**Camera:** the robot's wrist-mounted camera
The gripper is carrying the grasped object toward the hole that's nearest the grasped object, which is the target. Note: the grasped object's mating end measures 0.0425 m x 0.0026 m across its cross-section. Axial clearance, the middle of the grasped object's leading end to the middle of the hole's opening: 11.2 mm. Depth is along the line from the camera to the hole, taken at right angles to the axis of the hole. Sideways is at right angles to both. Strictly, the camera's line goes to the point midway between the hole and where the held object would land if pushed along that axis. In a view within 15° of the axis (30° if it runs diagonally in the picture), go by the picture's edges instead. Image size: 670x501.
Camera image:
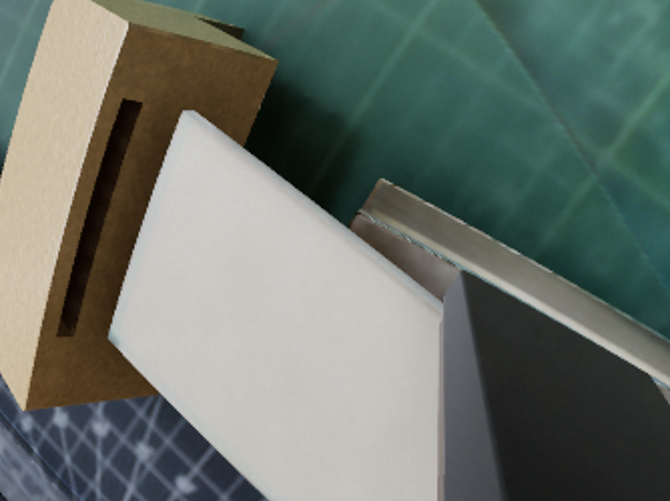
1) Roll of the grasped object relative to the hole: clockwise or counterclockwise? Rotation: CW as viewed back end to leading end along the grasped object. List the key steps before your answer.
Across its leading end, its midline runs from [112, 336] to [184, 107]
Matched to the hole, that would run from [104, 338] to [192, 107]
So it's rolled about 5° counterclockwise
So: counterclockwise
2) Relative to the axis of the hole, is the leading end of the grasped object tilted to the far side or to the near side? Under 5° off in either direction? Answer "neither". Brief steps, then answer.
Leading end at [142, 230]
50 mm back along its center line: [368, 432]
If it were straight, that would be at [336, 419]
The difference has a component of 40.1 px to the far side
At about 3.98 px/mm, that's 40.1 / 3.98 = 10.1 mm
Its back end leans asin(10.1 / 50) = 12° that way, so its leading end points to the near side
So: near side
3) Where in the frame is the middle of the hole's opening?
[93, 224]
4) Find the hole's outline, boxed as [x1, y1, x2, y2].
[54, 98, 143, 337]
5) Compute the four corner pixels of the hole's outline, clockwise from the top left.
[122, 98], [143, 102], [74, 336], [54, 337]
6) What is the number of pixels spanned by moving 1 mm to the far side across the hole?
4.7
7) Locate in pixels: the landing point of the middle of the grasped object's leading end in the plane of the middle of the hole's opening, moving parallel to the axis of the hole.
[113, 201]
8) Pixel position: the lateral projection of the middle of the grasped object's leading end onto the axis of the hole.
[120, 255]
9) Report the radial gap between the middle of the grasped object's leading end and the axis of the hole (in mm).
5.2 mm
